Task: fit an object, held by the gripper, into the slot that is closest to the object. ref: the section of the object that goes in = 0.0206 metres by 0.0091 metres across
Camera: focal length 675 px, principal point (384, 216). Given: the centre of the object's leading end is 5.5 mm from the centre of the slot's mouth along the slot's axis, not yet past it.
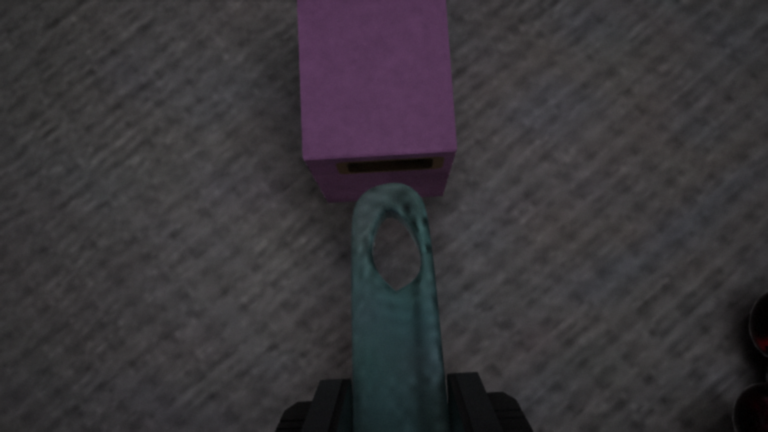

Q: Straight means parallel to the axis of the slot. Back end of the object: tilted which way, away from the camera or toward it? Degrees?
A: Toward the camera, 5.4°
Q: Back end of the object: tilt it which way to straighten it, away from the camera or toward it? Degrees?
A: Away from the camera, 5.4°
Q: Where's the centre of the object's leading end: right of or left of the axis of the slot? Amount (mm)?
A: Left, 0.5 mm
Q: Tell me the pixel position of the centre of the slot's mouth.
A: (390, 165)
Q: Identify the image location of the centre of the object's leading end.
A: (389, 186)
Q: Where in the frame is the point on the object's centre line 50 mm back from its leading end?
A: (401, 392)
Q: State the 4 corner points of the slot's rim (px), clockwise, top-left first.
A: (346, 163), (433, 158), (431, 167), (349, 172)
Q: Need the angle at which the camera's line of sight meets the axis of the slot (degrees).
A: 76.0 degrees
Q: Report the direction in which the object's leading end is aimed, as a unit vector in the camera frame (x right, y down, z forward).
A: [-0.05, -0.96, 0.26]
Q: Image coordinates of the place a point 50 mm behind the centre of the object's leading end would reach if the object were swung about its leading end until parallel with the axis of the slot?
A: (401, 391)
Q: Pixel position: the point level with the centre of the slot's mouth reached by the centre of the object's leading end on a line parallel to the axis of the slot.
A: (388, 165)
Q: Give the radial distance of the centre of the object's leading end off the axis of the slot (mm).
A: 0.5 mm
